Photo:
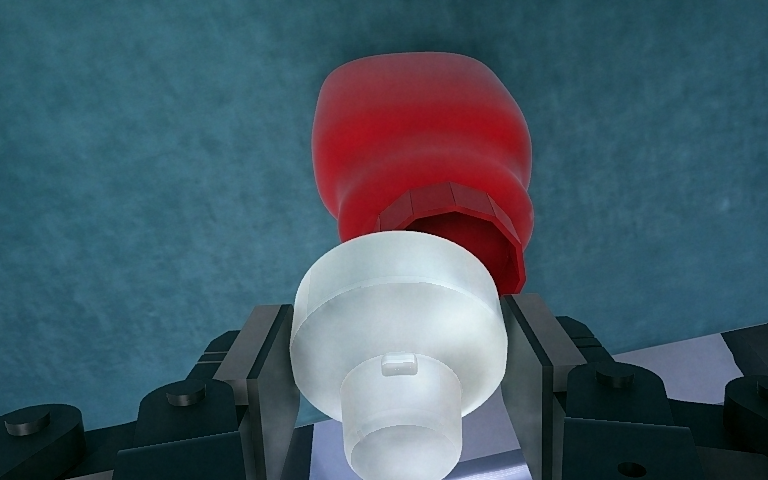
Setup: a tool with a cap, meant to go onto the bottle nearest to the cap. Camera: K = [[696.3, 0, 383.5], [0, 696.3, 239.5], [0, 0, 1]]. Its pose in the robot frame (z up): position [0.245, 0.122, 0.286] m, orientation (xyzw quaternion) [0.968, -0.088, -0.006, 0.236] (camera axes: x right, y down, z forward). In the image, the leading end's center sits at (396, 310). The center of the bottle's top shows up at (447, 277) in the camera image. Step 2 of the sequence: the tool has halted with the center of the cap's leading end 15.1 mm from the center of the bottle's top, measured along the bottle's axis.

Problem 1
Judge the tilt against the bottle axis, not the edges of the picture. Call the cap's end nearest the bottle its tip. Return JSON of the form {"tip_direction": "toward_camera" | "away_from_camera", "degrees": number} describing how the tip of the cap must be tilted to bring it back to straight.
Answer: {"tip_direction": "away_from_camera", "degrees": 9}

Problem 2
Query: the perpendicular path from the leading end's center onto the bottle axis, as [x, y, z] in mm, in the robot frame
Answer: [11.9, -3.3, 0.0]

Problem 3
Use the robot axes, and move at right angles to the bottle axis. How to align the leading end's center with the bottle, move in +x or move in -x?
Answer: +x

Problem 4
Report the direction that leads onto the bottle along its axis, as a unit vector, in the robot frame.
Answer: [0.00, 0.00, -1.00]

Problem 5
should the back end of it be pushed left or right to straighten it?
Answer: right

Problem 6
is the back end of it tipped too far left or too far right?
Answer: left

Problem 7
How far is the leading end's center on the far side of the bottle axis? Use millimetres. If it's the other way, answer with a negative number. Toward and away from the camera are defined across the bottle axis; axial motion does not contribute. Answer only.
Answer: -3.1

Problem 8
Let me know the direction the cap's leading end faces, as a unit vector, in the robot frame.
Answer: [0.04, 0.16, -0.99]
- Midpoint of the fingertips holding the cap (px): (399, 357)
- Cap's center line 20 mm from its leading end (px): (400, 386)
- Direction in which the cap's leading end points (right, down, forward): [-0.02, -0.60, 0.80]
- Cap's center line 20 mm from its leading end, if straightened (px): (401, 372)
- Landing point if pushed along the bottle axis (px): (393, 273)
